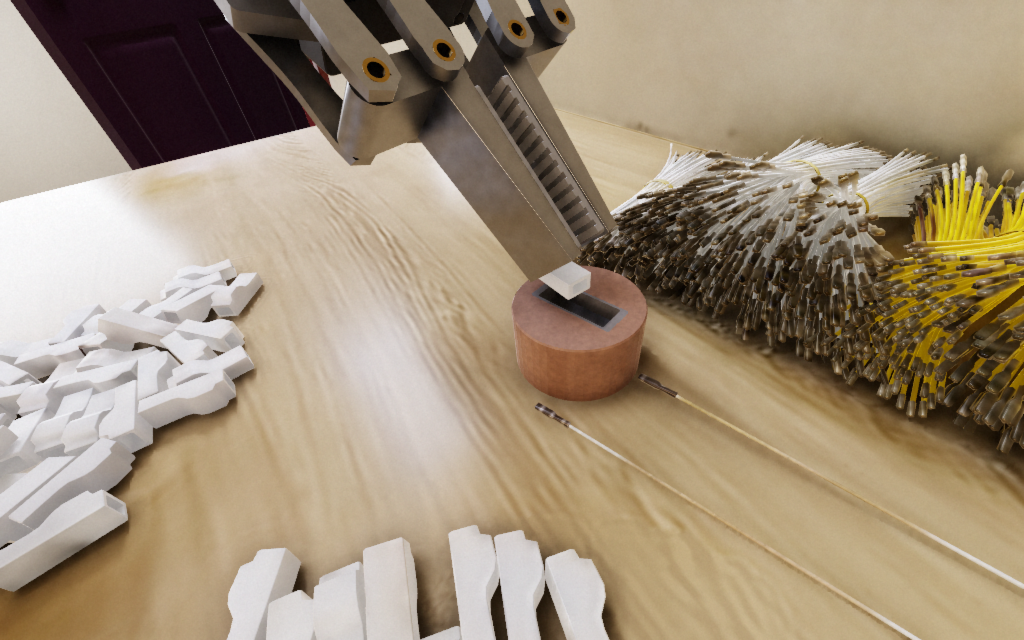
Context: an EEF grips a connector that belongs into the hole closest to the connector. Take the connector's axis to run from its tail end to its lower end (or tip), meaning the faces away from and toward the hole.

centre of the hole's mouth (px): [577, 302]
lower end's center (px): [553, 276]
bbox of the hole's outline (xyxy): [537, 281, 620, 327]
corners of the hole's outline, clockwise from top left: [537, 295], [556, 281], [620, 310], [603, 327]
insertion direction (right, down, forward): [0.08, 0.75, 0.66]
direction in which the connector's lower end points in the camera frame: [0.10, 0.73, 0.68]

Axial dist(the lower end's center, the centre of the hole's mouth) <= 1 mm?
no
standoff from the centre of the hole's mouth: 6.6 mm
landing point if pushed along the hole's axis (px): [554, 291]
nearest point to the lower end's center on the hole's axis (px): [578, 287]

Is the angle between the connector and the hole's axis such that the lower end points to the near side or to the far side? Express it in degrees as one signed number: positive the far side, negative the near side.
1

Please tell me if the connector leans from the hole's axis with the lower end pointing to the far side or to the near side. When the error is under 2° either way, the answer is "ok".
ok

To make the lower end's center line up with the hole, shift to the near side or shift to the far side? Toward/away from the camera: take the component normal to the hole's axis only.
near side

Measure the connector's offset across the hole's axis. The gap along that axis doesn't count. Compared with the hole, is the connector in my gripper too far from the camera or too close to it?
It's too far from the camera.

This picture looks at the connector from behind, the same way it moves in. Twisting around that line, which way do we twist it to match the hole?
Counterclockwise.

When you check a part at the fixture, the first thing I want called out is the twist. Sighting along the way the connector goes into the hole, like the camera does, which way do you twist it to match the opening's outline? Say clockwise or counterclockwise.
counterclockwise

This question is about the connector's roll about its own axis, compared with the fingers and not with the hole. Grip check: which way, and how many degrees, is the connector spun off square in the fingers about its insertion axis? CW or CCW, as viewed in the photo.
CW 12°

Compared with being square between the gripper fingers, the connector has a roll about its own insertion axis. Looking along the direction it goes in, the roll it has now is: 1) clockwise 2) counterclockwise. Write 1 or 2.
1
